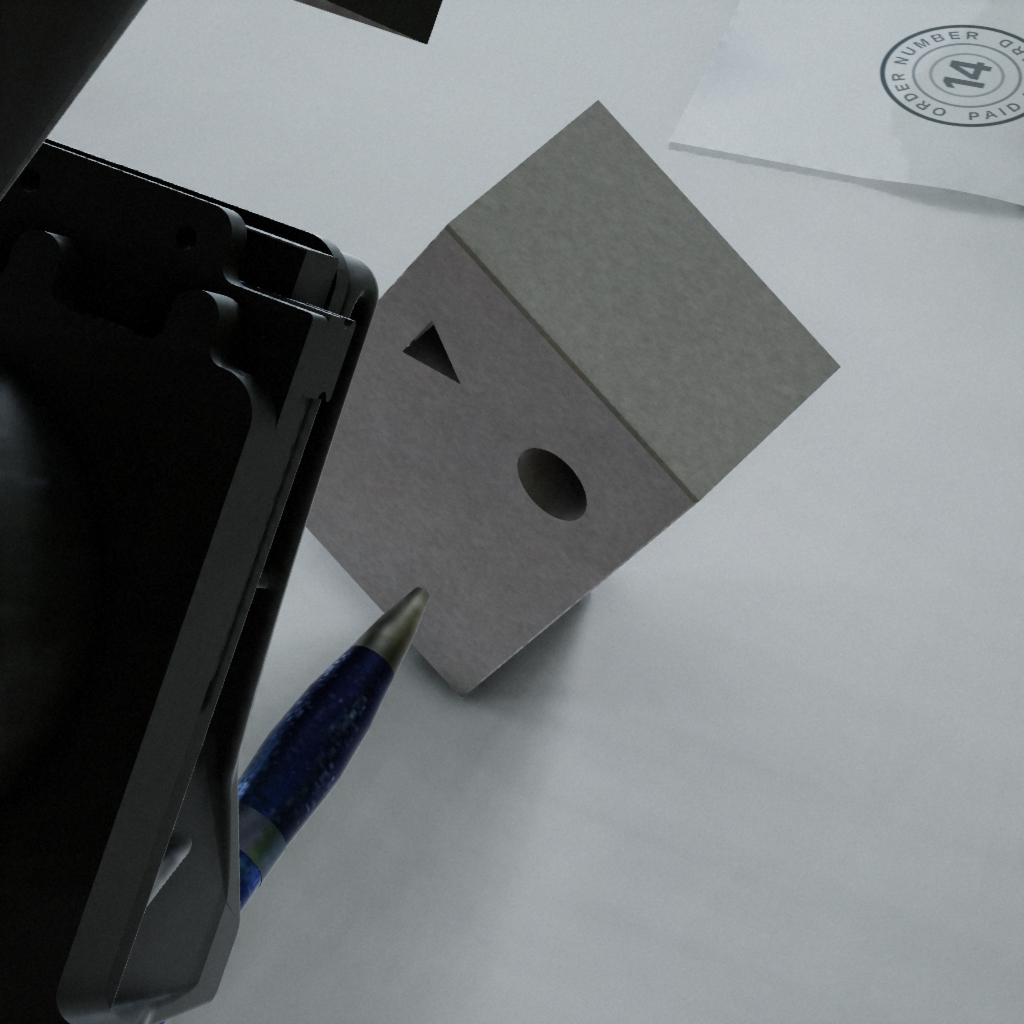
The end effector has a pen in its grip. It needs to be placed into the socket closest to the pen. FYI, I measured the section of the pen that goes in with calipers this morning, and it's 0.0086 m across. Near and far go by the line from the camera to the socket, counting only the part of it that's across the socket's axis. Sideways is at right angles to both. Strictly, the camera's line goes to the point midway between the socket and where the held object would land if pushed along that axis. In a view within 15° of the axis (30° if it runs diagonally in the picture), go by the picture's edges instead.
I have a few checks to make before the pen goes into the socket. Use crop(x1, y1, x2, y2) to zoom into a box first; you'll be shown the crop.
crop(260, 300, 790, 830)
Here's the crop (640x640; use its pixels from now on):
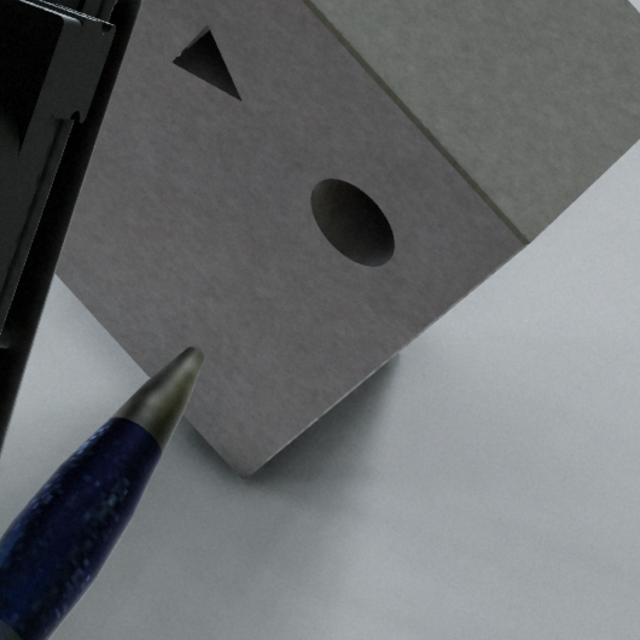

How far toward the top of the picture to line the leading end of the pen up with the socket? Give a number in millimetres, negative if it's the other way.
-1.0

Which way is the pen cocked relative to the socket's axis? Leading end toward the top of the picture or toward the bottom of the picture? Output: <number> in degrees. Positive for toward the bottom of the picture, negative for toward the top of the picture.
-10

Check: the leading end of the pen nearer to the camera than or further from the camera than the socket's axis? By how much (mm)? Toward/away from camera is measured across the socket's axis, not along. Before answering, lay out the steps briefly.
Leading end at [195, 354], socket at [352, 222]
Gap along the axis ≈ 34.3 mm
Pushed straight in, it lands at [374, 192]
Its miss has a component of 36.6 px nearer to the camera
Scale that way ≈ 4.76 px/mm
Offset = 36.6 / 4.76 = 7.7 mm
Answer: 7.7 mm nearer
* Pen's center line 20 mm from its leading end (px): [107, 476]
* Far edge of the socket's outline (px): [330, 243]
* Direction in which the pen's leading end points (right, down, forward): [0.49, -0.69, 0.54]
